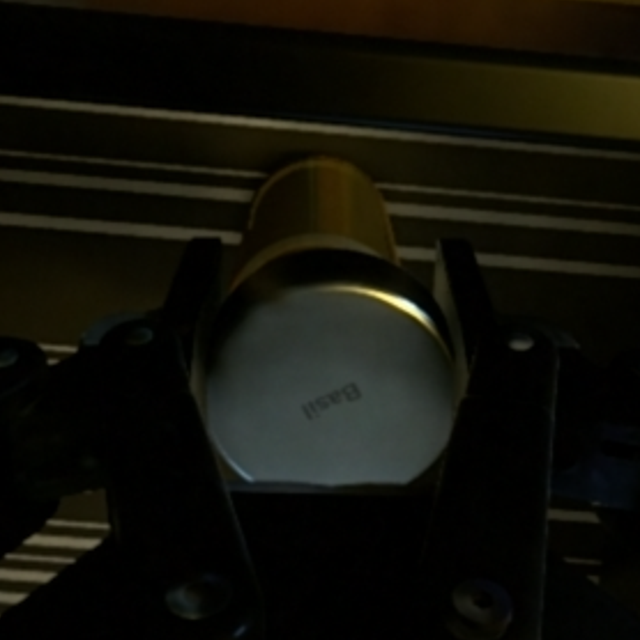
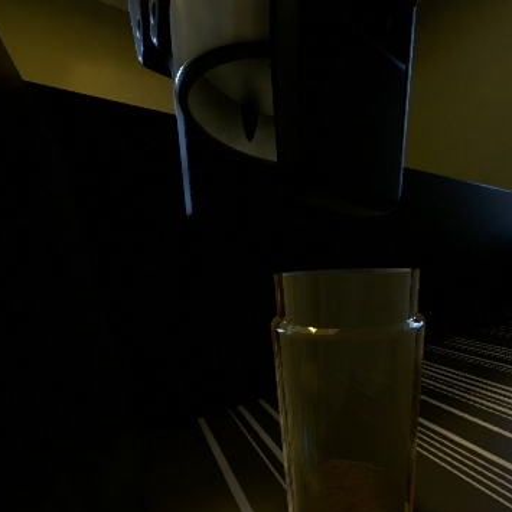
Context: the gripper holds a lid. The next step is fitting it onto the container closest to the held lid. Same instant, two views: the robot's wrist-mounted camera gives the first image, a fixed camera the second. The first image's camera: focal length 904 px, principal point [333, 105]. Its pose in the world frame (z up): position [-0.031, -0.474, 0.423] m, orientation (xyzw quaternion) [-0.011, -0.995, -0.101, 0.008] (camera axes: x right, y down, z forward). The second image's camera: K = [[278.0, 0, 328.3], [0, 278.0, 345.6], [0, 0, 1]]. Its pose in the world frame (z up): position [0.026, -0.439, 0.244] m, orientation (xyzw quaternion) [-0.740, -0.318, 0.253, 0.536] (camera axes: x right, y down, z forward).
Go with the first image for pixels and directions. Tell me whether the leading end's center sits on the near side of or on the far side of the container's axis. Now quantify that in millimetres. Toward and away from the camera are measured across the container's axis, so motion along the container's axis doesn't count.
near side, 13.7 mm

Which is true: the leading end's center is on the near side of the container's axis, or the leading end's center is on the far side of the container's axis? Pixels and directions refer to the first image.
near side

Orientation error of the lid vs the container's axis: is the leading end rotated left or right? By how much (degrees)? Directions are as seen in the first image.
0 degrees

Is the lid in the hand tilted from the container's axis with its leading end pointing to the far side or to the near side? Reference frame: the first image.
near side
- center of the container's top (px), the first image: [317, 325]
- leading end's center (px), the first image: [330, 356]
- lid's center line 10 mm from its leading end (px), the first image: [331, 389]
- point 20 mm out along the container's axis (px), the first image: [317, 367]
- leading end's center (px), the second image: [291, 129]
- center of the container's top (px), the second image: [346, 312]
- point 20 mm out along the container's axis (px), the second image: [345, 237]
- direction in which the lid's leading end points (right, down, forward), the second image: [-0.04, 0.97, 0.23]
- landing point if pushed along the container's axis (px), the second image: [302, 318]
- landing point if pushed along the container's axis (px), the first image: [327, 269]

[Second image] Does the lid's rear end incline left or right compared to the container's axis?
right

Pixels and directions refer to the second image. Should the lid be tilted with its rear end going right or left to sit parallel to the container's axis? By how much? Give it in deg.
left, 4 degrees
